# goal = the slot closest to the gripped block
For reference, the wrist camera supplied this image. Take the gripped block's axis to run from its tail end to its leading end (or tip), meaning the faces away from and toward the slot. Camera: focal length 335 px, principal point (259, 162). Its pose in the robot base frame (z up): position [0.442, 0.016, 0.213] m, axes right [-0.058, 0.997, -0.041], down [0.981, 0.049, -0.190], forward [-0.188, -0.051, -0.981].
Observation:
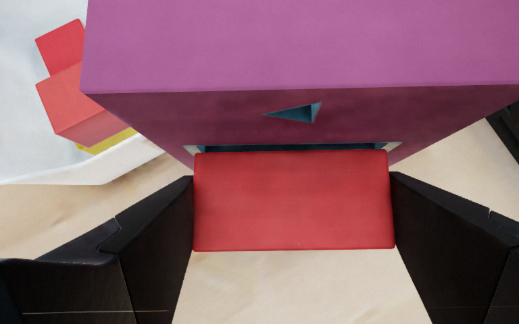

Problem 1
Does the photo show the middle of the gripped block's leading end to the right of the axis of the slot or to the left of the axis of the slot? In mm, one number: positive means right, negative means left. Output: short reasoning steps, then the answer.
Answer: Leading end at (288, 154), slot at (290, 149)
Gap along the axis ≈ 2.1 mm
Pushed straight in, it lands at (288, 148)
Its miss has a component of 1.5 px left
Scale that way ≈ 2.98 px/mm
Offset = 1.5 / 2.98 = 0.5 mm
=> -0.5
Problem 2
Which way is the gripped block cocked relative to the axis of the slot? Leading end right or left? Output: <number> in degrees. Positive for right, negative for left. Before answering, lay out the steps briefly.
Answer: Leading end at (288, 154)
30 mm back along its center line: (291, 247)
If it were straight, that would be at (290, 247)
The difference has a component of 0.7 px right
At about 3.17 px/mm, that's 0.7 / 3.17 = 0.2 mm
Its tail end leans asin(0.2 / 30) = 0° that way
=> 0
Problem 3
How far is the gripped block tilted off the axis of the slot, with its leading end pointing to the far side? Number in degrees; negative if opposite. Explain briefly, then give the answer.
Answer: If it were straight, the gripped block would be seen about 78° from end-on
It's seen about 78° from end-on
Its tail end leans 78 - 78 = 0°
=> 0
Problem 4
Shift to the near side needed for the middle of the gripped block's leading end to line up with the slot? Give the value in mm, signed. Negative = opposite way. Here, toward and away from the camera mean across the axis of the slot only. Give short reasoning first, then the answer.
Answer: Leading end at (288, 154), slot at (290, 149)
Gap along the axis ≈ 2.1 mm
Pushed straight in, it lands at (288, 148)
Its miss has a component of 1.3 px to the near side
Scale that way ≈ 0.67 px/mm
Offset = 1.3 / 0.67 = 1.9 mm
=> -1.9
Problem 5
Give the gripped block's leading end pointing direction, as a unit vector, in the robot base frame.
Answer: [-1.00, -0.07, 0.01]
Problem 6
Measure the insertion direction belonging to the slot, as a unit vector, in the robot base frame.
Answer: [-1.00, -0.07, 0.00]
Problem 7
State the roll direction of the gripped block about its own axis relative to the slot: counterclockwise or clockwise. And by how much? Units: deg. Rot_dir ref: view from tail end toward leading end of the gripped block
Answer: 1 deg clockwise
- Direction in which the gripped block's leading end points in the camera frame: [-0.02, -0.98, 0.19]
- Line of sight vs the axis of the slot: 77 deg
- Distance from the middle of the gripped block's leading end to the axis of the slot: 2.0 mm
